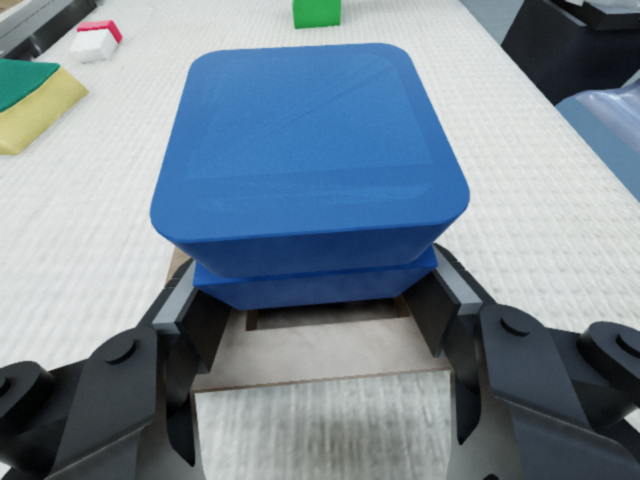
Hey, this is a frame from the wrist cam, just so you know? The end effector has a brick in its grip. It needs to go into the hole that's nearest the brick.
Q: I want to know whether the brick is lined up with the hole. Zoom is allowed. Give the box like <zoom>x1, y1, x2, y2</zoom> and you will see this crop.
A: <zoom>130, 30, 520, 420</zoom>
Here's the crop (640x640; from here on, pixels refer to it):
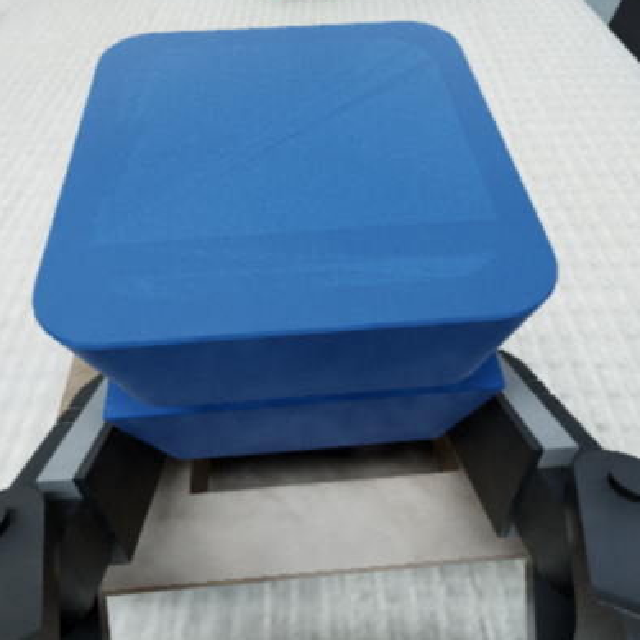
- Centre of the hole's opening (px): [314, 362]
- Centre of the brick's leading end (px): [301, 334]
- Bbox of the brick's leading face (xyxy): [178, 239, 438, 460]
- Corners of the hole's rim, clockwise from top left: [206, 281], [405, 266], [460, 471], [189, 494]
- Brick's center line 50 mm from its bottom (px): [292, 189]
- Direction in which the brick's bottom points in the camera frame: [0.00, 0.44, 0.90]
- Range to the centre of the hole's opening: 10.5 cm
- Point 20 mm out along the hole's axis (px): [313, 322]
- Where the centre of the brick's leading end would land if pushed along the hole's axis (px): [301, 341]
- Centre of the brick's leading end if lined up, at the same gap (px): [314, 356]

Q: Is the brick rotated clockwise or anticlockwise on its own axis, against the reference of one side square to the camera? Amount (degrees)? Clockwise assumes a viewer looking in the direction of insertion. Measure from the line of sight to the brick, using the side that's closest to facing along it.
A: Anticlockwise, 1 degree

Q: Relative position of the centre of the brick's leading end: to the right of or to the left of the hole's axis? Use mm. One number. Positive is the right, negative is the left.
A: -3.3

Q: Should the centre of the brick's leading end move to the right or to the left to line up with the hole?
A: Right

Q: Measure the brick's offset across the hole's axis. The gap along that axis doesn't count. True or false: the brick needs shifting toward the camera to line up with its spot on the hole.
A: True

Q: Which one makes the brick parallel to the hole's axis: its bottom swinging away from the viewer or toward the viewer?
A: Toward

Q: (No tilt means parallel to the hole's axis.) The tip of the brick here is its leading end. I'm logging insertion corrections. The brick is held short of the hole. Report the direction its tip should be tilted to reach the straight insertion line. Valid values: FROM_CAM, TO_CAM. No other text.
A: TO_CAM
